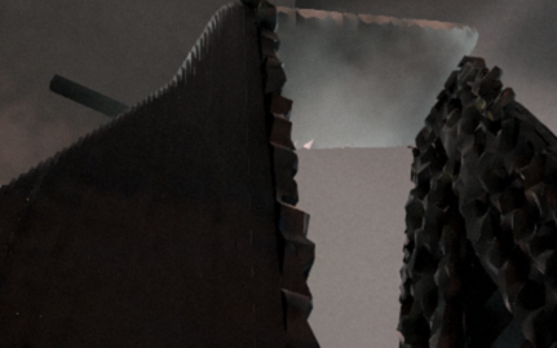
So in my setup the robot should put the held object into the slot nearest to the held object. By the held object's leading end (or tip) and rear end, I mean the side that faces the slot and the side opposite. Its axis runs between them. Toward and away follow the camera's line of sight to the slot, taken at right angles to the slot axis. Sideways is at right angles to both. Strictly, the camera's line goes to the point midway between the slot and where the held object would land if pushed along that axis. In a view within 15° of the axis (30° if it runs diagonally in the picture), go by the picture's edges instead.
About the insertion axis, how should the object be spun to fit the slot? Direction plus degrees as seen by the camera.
CW 22°
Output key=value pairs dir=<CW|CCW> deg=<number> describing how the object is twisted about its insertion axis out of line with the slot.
dir=CCW deg=22
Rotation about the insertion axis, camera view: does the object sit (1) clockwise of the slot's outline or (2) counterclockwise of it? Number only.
2
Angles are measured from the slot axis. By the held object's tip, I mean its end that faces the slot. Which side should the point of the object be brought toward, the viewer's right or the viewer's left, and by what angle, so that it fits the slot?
The viewer's left, 15°
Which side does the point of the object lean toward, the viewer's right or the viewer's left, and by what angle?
The viewer's right, 15°
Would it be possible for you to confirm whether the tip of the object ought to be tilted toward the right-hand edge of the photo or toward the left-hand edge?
It ought to be tilted toward the left-hand edge.
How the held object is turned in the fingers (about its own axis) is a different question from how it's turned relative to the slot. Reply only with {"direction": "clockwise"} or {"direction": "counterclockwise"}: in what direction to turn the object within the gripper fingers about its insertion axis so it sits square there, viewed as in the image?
{"direction": "clockwise"}
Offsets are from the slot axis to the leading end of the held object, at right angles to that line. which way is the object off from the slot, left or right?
right
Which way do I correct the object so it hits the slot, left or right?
left
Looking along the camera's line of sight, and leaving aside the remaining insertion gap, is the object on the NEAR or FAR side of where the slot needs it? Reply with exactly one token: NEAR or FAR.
NEAR
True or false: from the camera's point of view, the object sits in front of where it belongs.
True
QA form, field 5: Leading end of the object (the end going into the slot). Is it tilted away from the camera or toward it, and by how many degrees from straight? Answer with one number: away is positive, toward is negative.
-3°
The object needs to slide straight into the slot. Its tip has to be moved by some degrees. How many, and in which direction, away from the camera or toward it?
3 degrees, away from the camera.
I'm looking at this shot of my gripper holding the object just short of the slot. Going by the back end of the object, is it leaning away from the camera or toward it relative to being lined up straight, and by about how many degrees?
Away from the camera, 3°
